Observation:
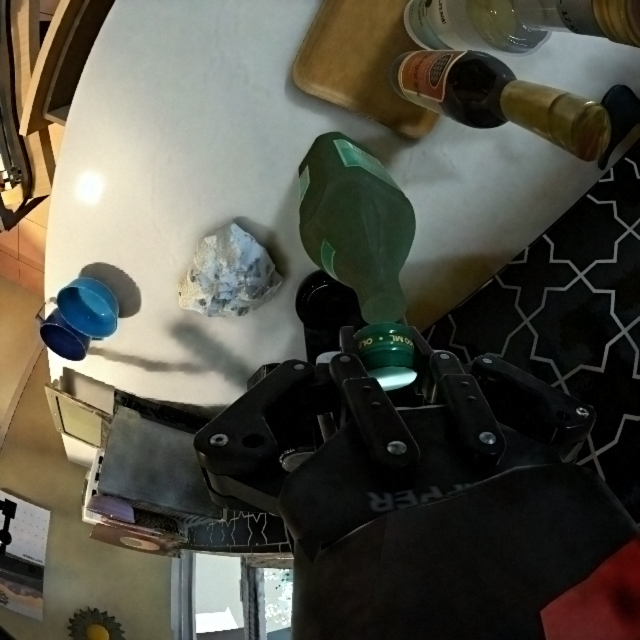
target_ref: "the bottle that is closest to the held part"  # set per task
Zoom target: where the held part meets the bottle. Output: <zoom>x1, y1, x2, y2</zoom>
<zoom>280, 260, 440, 420</zoom>
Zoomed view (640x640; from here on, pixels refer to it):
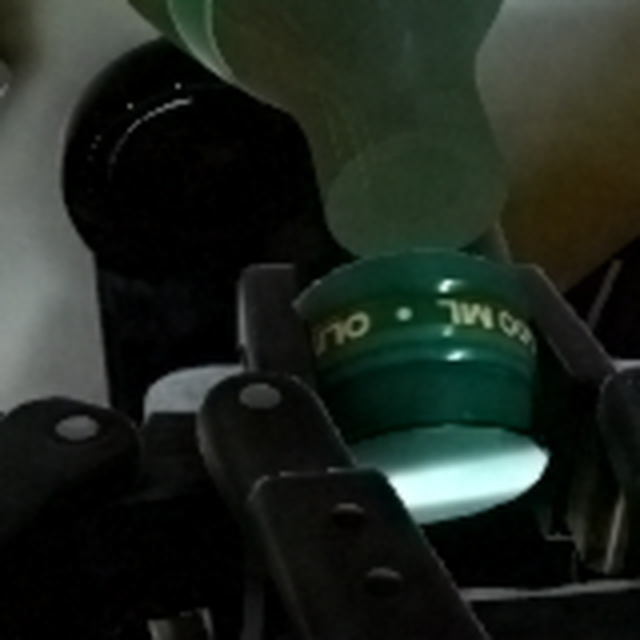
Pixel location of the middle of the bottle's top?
(418, 200)
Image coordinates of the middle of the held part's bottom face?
(406, 312)
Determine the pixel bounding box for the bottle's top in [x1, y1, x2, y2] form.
[325, 129, 509, 263]
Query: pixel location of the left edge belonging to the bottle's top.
(326, 226)
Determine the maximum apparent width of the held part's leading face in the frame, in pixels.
242
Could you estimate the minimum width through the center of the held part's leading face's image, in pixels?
124
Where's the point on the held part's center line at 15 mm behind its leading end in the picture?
(419, 417)
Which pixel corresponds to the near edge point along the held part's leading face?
(385, 247)
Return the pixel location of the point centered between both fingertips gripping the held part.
(385, 329)
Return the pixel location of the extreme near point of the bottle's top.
(400, 132)
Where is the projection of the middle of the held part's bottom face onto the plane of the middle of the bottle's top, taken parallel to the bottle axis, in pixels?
(384, 228)
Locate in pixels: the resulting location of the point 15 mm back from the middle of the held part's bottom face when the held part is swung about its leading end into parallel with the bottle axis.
(430, 407)
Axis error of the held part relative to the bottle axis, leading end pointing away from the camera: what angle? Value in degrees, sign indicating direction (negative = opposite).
-7.6
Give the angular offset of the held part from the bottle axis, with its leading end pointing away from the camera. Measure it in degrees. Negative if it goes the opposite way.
-7.6
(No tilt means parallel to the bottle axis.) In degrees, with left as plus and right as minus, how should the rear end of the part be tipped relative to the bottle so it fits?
-6.3°
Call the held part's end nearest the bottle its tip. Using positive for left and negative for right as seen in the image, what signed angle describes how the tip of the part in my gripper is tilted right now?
-6.3°
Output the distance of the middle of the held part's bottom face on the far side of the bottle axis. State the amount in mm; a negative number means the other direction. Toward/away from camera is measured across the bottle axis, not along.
4
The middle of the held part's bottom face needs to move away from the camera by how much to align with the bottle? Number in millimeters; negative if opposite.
-4
